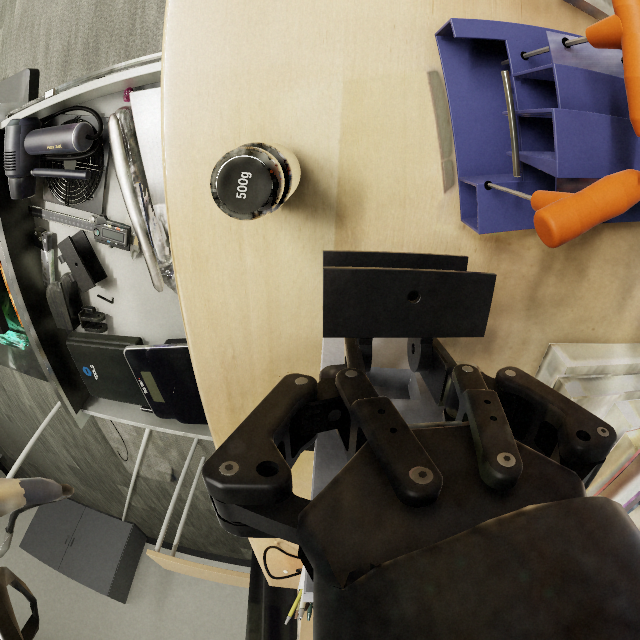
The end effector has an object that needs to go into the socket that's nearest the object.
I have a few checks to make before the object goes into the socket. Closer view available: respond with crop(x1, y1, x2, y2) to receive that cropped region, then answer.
crop(260, 220, 500, 460)
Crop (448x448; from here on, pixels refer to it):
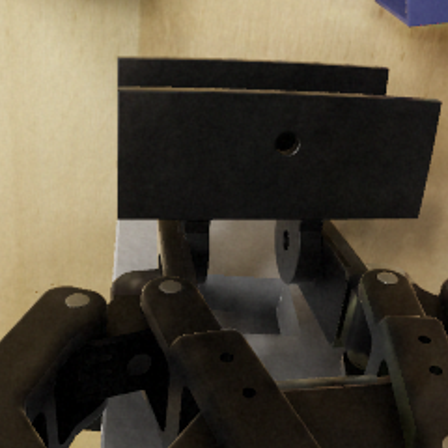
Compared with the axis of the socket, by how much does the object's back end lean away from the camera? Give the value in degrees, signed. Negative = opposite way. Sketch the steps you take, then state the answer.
If it were straight, the object would be seen about 52° from end-on
It's seen about 57° from end-on
Its back end leans 57 - 52 = 5° away from the camera, so its leading end points towards the camera
Final answer: 5
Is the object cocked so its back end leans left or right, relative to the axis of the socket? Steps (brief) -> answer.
Leading end at (240, 278)
50 mm back along its center line: (259, 105)
If it were straight, that would be at (276, 114)
The difference has a component of 18.7 px left
At about 4.13 px/mm, that's 18.7 / 4.13 = 4.5 mm
Its back end leans asin(4.5 / 50) = 5° that way, so its leading end points right
Final answer: Left
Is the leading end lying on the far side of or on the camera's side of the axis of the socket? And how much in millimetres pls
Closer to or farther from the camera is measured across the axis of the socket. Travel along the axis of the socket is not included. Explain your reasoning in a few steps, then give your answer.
Leading end at (240, 278), socket at (234, 303)
Gap along the axis ≈ 11.4 mm
Pushed straight in, it lands at (232, 308)
Its miss has a component of 5.1 px towards the camera
Scale that way ≈ 2.24 px/mm
Offset = 5.1 / 2.24 = 2.3 mm
Final answer: Camera's side, 2.3 mm
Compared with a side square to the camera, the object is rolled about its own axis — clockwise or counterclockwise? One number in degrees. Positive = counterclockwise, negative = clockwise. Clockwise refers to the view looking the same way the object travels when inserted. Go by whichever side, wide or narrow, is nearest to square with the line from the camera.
14
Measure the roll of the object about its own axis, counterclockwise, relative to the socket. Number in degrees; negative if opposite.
2
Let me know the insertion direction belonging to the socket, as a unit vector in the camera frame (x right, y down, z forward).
[-0.06, 0.85, 0.52]
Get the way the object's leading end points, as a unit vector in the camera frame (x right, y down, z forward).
[0.00, 0.91, 0.42]
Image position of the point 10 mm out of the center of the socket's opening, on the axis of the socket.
(240, 277)
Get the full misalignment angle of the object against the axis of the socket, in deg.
7°
